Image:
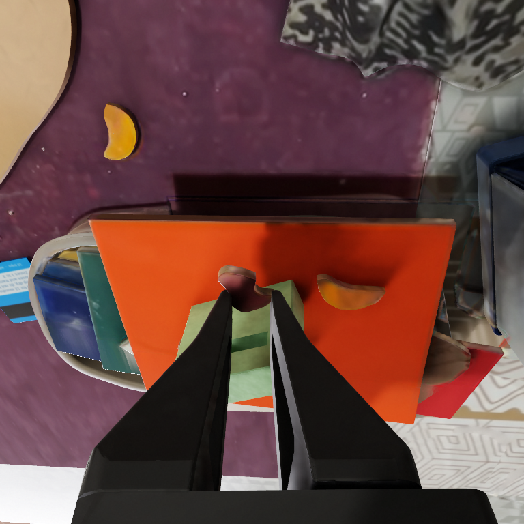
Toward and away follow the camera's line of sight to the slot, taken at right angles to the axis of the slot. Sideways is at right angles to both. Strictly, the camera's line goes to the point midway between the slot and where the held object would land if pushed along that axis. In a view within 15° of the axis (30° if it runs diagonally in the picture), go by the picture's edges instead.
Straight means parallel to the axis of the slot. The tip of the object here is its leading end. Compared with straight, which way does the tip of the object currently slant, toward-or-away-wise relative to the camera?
Away from the camera

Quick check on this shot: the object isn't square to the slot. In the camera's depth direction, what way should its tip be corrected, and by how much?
Toward the camera, 6°

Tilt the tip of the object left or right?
Left

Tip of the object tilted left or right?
Right

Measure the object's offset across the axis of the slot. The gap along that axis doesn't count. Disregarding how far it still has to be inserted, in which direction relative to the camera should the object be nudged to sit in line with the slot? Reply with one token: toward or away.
away

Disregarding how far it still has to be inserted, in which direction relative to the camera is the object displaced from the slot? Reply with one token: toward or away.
toward

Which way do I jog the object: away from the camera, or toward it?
away

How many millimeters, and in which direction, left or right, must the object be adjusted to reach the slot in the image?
11 mm, left
